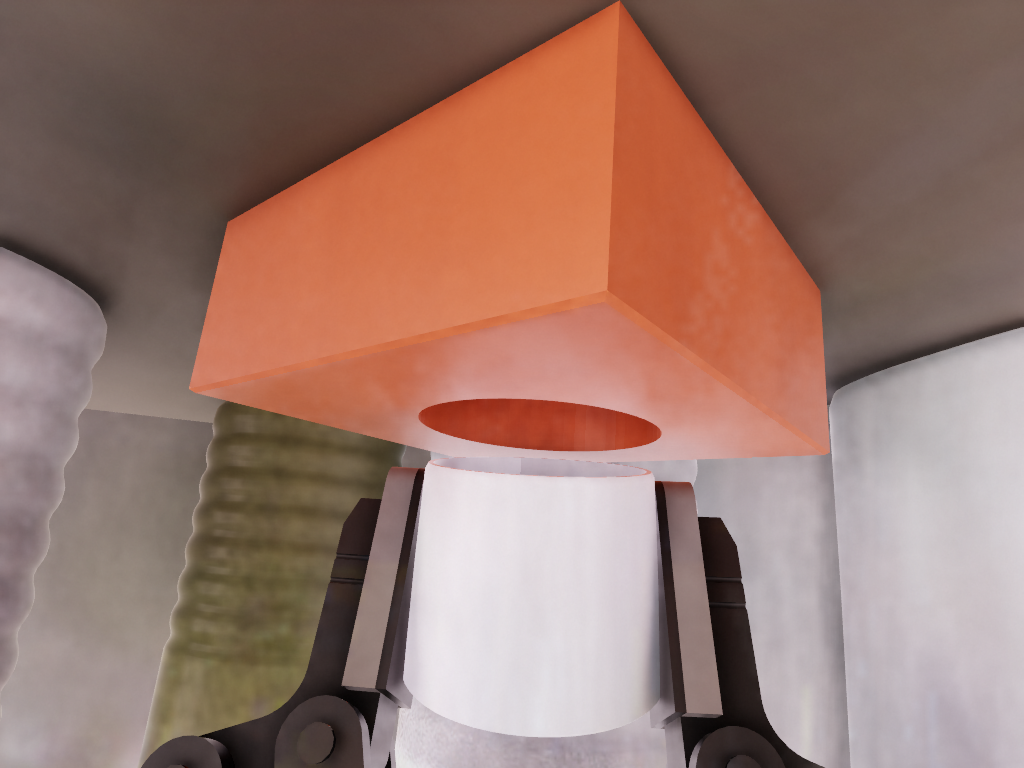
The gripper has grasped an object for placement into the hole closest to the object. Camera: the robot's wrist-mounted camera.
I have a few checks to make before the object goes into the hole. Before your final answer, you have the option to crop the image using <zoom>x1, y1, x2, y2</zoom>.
<zoom>290, 308, 750, 768</zoom>
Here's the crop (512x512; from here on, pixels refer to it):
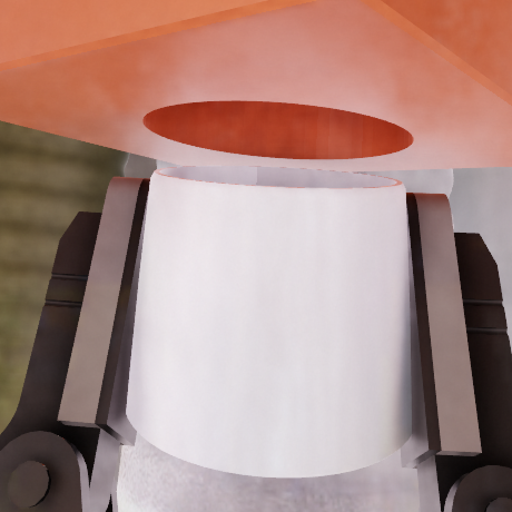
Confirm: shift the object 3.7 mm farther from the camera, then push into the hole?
Not yet. Swing the object's rear end 13° closer to the camera, pivoting on its leading end. Then make that move, and push it straight in.
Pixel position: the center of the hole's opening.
(276, 135)
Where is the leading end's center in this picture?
(277, 175)
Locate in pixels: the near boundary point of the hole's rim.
(278, 102)
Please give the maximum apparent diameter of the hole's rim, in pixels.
271 px
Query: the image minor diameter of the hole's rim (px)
56 px
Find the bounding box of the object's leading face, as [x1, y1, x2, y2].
[151, 165, 405, 189]
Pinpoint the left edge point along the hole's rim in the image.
(144, 125)
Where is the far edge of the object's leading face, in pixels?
(276, 166)
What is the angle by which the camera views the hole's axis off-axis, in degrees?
78°
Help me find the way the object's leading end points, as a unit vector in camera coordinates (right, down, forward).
[0.04, -1.00, 0.05]
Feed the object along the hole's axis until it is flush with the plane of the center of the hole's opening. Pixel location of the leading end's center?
(280, 130)
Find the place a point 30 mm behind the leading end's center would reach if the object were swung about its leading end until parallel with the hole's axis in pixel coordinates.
(262, 379)
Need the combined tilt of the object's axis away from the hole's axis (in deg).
13°
